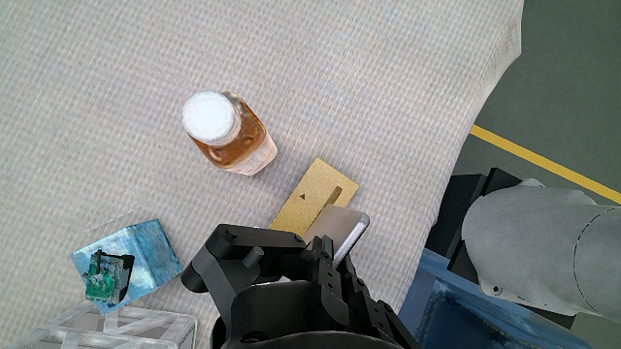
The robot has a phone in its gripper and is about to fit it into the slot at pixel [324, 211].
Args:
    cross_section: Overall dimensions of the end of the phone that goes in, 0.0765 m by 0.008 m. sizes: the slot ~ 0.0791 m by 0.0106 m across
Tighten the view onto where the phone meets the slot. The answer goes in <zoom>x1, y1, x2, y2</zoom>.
<zoom>210, 130, 400, 320</zoom>
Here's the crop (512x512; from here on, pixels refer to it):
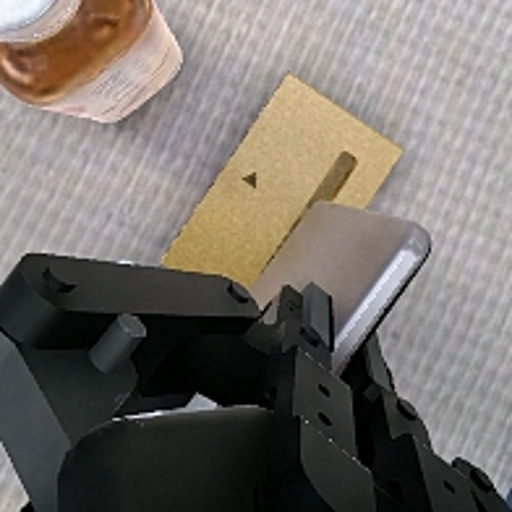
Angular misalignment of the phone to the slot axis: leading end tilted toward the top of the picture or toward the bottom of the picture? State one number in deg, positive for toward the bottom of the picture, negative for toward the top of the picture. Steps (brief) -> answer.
Leading end at [275, 267]
50 mm back along its center line: [286, 283]
If it were straight, that would be at [283, 289]
The difference has a component of 5.6 px toward the top of the picture
At about 2.54 px/mm, that's 5.6 / 2.54 = 2.2 mm
Its tail end leans asin(2.2 / 50) = 3° that way, so its leading end points toward the bottom of the picture
Final answer: +3
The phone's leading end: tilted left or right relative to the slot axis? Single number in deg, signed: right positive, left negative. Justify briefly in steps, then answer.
Leading end at [275, 267]
50 mm back along its center line: [286, 283]
If it were straight, that would be at [283, 289]
The difference has a component of 3.0 px right
At about 2.51 px/mm, that's 3.0 / 2.51 = 1.2 mm
Its tail end leans asin(1.2 / 50) = 1° that way, so its leading end points left
Final answer: -1
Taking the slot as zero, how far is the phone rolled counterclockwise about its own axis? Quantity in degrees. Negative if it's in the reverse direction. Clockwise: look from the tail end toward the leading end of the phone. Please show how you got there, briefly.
Across its leading end, its midline runs from [230, 327] to [318, 209]
Matched to the slot, that would run from [234, 329] to [315, 206]
So it's rolled about 4° clockwise
Final answer: -4
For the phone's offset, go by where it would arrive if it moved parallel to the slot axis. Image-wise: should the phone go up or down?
Up
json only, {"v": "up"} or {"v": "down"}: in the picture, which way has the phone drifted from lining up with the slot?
{"v": "down"}
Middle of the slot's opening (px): [309, 218]
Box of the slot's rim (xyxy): [257, 148, 360, 289]
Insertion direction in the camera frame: [-0.06, 0.04, 1.00]
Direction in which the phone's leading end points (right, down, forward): [-0.08, 0.08, 0.99]
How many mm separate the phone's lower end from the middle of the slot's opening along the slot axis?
Hard to tell from nearly end-on: about 4 to 40 mm. A look from the side would settle it.
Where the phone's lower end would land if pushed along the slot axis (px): [271, 258]
